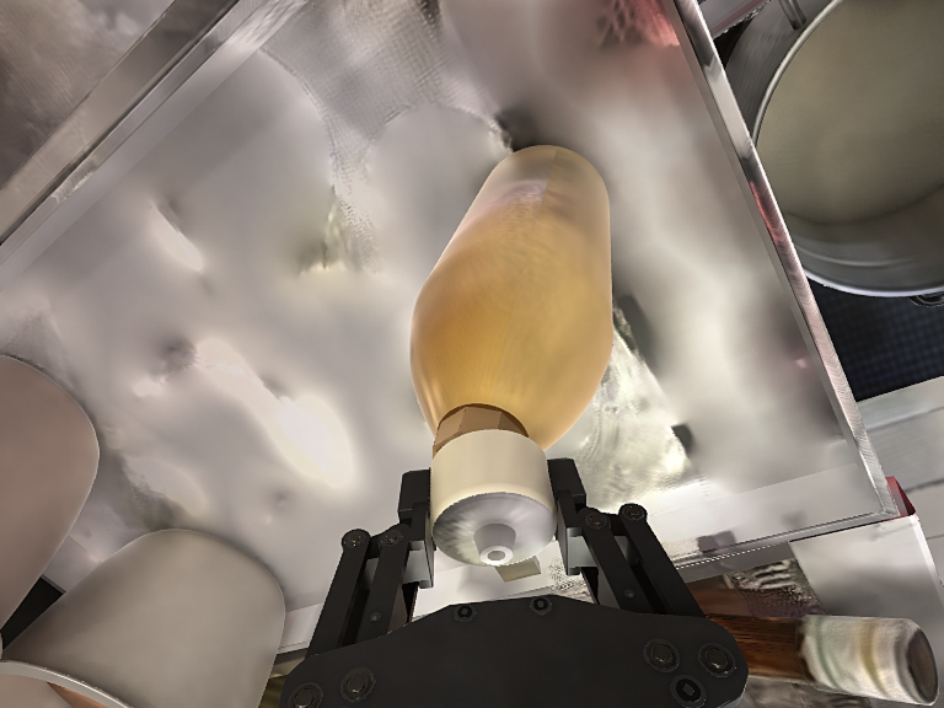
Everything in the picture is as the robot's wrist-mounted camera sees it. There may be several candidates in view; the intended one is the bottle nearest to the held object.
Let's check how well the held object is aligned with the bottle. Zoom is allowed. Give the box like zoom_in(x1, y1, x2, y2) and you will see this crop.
zoom_in(390, 400, 610, 620)
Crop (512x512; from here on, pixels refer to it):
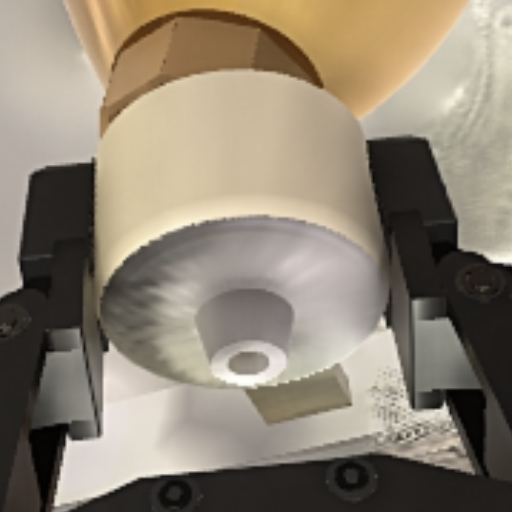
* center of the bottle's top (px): (199, 158)
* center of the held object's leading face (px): (230, 160)
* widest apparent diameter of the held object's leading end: 273 px
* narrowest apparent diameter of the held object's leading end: 184 px
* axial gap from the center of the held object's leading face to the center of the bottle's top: 6 mm
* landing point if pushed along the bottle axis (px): (237, 131)
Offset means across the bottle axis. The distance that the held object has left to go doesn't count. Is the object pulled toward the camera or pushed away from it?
pulled
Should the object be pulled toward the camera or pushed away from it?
pushed
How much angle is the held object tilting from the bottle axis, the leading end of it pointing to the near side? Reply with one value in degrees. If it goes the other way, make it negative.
2
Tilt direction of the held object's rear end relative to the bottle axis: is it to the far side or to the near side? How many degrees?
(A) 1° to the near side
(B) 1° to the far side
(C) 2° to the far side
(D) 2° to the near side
C
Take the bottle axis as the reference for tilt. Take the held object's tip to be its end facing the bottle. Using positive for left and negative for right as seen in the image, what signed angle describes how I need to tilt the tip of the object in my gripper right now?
-13°
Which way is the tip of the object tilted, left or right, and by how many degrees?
Left, 13 degrees
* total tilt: 13°
